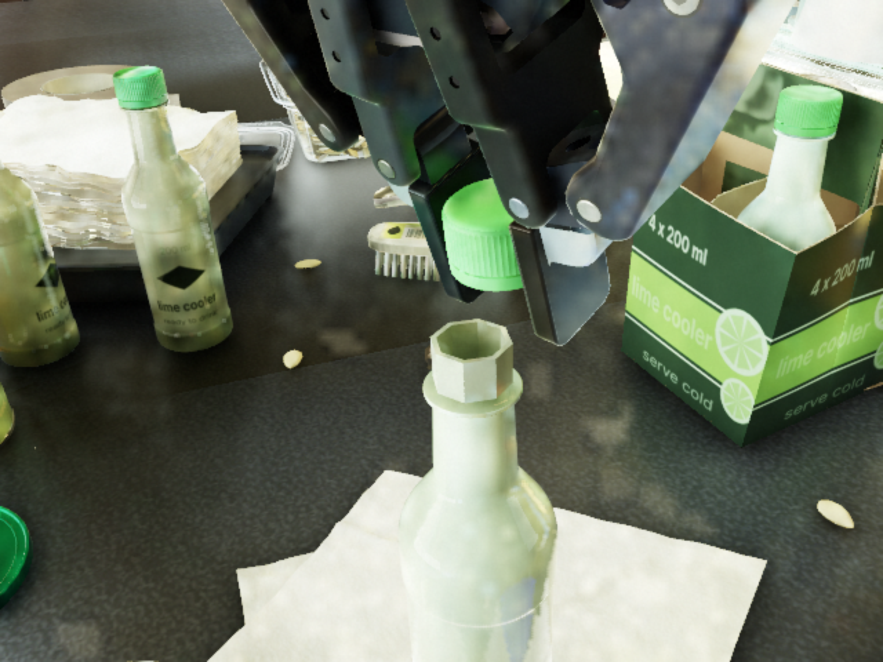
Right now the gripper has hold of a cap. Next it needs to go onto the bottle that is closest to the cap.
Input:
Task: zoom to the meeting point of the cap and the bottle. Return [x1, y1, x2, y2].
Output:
[400, 180, 640, 420]
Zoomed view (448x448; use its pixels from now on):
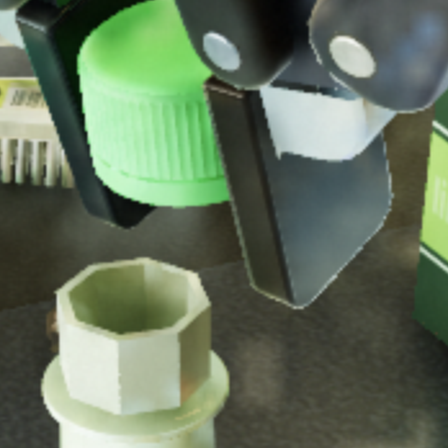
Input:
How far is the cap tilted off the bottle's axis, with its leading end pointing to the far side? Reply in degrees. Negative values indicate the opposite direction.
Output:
5
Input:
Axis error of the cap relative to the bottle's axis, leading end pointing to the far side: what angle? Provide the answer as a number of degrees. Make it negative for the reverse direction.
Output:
5
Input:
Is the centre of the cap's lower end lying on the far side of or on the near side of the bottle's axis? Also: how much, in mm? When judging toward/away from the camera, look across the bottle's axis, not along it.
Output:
near side, 1.8 mm
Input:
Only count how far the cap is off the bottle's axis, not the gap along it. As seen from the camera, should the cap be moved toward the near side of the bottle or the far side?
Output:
far
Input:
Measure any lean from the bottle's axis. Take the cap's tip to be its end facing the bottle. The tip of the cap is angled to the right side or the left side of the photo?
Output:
It is angled to the right side.
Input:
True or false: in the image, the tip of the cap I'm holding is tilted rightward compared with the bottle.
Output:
True
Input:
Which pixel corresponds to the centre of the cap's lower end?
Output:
x=195, y=148
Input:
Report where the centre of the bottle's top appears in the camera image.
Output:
x=131, y=297
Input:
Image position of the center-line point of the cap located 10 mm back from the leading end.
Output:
x=187, y=80
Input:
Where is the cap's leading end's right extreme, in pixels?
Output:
x=298, y=138
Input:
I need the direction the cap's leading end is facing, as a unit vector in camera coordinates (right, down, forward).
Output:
[0.14, 0.79, 0.59]
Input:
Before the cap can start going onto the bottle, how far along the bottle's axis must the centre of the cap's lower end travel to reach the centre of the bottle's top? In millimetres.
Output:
23.5 mm
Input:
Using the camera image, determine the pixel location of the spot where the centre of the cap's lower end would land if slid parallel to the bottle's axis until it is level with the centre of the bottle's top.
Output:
x=194, y=304
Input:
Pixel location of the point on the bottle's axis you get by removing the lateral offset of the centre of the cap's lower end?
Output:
x=128, y=142
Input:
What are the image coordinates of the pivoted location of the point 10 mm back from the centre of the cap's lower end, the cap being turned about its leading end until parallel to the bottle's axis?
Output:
x=195, y=76
